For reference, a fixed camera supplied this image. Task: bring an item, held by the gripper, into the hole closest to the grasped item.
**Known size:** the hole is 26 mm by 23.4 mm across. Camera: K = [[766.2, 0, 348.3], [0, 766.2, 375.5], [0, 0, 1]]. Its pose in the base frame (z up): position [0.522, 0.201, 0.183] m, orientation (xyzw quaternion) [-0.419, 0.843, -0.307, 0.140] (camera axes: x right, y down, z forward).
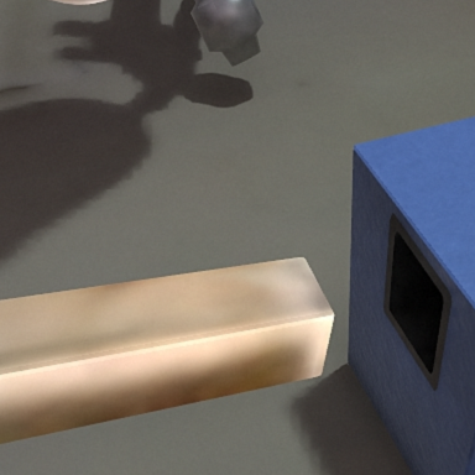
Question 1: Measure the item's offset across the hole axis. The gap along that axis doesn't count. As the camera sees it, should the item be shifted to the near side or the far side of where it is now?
the far side
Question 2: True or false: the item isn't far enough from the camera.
True
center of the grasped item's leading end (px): (314,316)
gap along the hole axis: 25 mm
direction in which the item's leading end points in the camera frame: [0.90, -0.20, 0.38]
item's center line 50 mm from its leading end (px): (69,362)
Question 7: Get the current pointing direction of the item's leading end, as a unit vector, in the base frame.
[-0.24, -0.96, -0.14]
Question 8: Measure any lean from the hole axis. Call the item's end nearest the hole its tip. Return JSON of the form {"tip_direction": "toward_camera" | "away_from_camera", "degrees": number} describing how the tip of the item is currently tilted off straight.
{"tip_direction": "away_from_camera", "degrees": 6.1}
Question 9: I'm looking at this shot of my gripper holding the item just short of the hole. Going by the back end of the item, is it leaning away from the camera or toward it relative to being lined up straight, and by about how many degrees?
Toward the camera, 6.1°
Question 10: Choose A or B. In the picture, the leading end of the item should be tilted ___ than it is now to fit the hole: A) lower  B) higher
B
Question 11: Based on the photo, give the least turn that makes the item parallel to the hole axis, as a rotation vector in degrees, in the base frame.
[-8, 2, 0]
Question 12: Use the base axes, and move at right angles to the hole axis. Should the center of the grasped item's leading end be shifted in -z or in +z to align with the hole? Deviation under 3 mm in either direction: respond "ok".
-z
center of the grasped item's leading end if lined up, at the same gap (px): (314,333)
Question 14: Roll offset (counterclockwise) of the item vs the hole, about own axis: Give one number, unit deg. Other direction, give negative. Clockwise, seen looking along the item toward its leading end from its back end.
-3.1
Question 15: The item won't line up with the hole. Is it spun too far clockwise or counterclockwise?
It's spun 3.1° too far clockwise.
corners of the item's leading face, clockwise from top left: (305,254), (337,312), (323,376), (294,319)
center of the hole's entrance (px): (414,303)
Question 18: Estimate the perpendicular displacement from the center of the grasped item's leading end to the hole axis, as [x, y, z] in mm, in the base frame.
[0.5, -0.1, -6.0]
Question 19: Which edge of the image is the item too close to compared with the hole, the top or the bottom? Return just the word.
top
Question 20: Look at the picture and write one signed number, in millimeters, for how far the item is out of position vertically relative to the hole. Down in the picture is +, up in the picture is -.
-4 mm
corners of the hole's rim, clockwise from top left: (395,228), (444,295), (432,376), (388,310)
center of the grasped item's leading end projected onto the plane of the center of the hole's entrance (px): (417,285)
